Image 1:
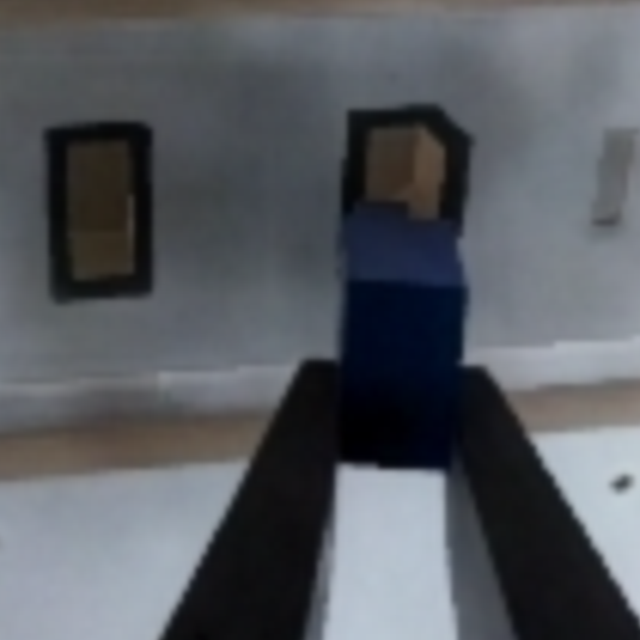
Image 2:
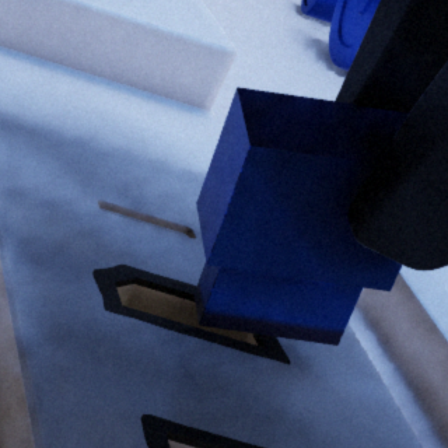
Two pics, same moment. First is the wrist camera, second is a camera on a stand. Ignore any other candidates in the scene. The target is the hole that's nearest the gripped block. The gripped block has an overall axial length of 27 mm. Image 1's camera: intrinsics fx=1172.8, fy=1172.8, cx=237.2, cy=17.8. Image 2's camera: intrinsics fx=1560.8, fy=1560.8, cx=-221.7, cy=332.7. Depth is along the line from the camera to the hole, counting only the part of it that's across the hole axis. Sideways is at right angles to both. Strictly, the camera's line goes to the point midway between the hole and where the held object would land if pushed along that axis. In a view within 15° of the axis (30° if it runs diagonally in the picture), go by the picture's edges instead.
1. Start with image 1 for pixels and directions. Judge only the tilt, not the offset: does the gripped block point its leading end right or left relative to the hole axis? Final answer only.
Right
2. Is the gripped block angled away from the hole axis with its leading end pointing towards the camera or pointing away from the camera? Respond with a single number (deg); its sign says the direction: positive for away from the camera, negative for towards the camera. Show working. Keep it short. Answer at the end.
Leading end at (387, 264)
20 mm back along its center line: (396, 345)
If it were straight, that would be at (435, 372)
The difference has a component of 36.0 px towards the camera
At about 7.24 px/mm, that's 36.0 / 7.24 = 5.0 mm
Its tail end leans asin(5.0 / 20) = 14° that way, so its leading end points away from the camera
So: 14
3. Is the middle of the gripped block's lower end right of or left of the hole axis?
Left
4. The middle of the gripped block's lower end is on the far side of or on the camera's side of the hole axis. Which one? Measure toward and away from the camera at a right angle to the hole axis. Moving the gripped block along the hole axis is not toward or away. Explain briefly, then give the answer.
Image 1: leading end at (387, 264), hole at (404, 192)
Image 2: leading end at (264, 314), hole at (186, 308)
Let g be the gap along the axis, d the offset away from image 1's camera, and s the offset to the right in image 1
s ≈ -5.6 mm
In image 1 it looks 6.9 mm out along the axis: 0.58 g + 0.81 d + 0.03 s = 6.9
In image 2 it looks 3.1 mm out along the axis: 0.93 g + 0.26 d + 0.25 s = 3.1
Solving: g = 3.0 mm, d = 6.6 mm
So: Far side
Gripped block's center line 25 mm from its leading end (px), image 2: (332, 142)
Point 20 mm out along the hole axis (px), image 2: (256, 162)
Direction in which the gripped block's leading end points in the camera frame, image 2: [-0.10, 0.75, 0.65]
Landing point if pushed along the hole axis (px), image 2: (253, 335)
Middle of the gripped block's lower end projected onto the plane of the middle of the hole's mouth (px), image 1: (381, 250)
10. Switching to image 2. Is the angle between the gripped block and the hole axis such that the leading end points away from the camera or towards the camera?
Away
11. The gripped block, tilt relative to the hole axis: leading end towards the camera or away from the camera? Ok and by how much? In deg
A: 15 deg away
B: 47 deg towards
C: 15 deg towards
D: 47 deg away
A
